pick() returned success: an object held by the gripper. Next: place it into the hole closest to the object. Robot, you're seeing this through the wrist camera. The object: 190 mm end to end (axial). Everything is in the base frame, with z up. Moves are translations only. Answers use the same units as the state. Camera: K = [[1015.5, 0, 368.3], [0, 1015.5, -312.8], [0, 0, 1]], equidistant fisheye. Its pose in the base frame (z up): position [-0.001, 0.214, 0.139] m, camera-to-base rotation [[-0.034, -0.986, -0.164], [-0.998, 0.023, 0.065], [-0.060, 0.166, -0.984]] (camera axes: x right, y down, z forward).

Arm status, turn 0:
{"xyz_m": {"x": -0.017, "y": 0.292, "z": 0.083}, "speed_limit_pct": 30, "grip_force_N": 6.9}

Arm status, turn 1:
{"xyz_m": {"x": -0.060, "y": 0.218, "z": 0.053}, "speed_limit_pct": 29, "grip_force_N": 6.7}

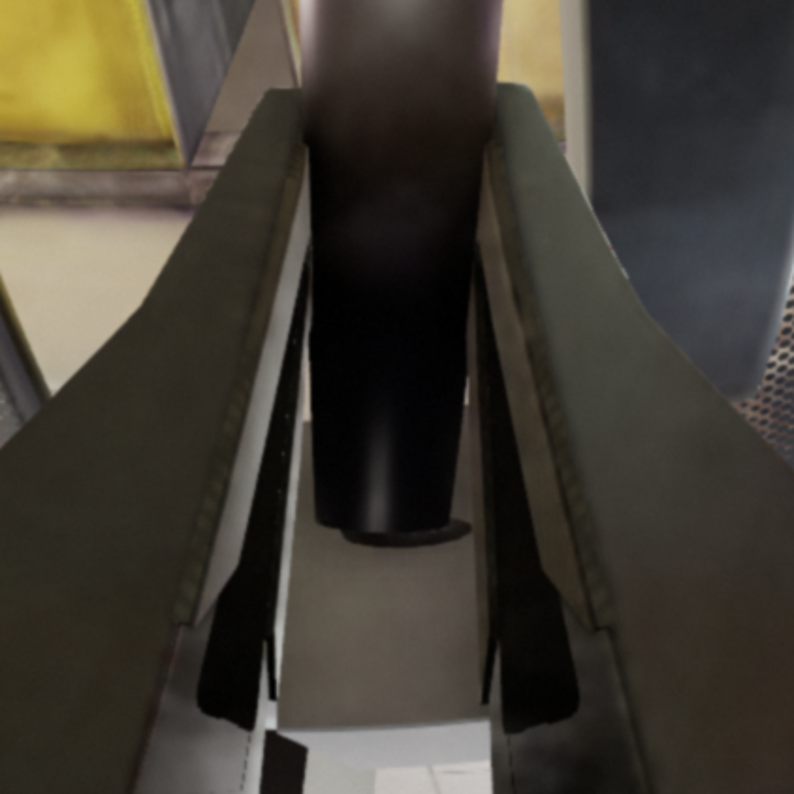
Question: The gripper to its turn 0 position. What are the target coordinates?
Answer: {"x": -0.017, "y": 0.292, "z": 0.083}

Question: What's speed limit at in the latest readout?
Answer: 29%

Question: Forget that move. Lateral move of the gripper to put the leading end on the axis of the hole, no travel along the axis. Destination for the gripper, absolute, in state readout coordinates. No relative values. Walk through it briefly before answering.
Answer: Now at {"x": -0.060, "y": 0.218, "z": 0.053}
Move by {"x": 0.001, "y": 0.000, "z": -0.005}
x: -0.060 + 0.001 = -0.059
y: 0.218 + 0.000 = 0.218
z: 0.053 - 0.005 = 0.048
Final answer: {"x": -0.059, "y": 0.218, "z": 0.048}

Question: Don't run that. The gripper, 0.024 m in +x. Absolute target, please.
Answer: {"x": -0.036, "y": 0.218, "z": 0.053}
